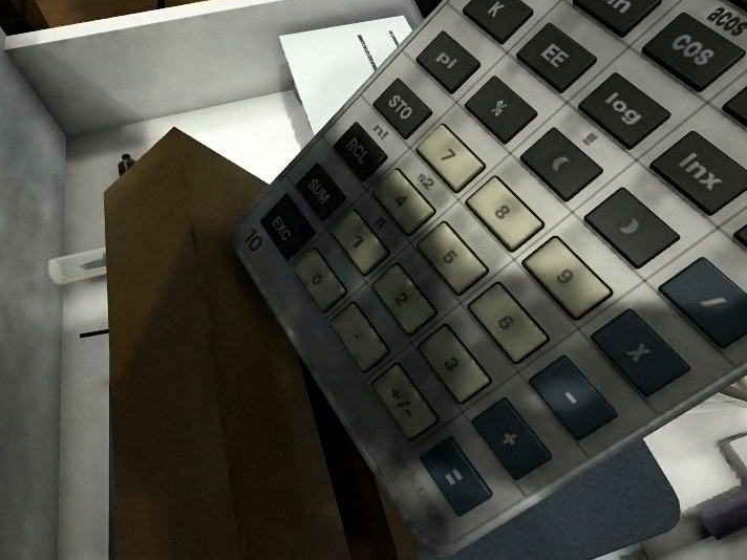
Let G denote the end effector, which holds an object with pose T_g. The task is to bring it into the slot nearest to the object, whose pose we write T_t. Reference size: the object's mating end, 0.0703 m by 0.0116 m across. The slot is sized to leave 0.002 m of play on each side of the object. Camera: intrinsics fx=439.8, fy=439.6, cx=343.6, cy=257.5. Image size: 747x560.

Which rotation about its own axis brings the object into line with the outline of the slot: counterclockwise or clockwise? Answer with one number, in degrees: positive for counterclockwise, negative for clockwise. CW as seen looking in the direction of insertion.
-12
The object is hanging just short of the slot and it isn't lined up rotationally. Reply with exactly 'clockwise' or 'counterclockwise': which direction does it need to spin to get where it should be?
clockwise
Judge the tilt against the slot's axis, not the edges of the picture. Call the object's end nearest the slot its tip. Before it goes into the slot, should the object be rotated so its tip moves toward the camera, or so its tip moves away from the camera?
It should be rotated so its tip moves away from the camera.
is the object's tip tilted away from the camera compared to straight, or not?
no
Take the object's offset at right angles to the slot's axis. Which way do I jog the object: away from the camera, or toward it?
away
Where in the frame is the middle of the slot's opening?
(325, 379)
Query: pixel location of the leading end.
(324, 370)
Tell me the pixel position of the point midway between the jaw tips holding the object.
(625, 137)
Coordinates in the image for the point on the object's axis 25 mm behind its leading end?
(421, 287)
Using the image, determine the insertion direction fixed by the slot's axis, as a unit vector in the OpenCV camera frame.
[-0.79, 0.50, 0.36]
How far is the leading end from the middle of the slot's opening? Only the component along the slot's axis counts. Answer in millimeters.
7 mm
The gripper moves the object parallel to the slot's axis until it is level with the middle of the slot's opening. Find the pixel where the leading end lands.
(295, 385)
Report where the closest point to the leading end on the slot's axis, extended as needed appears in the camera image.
(351, 365)
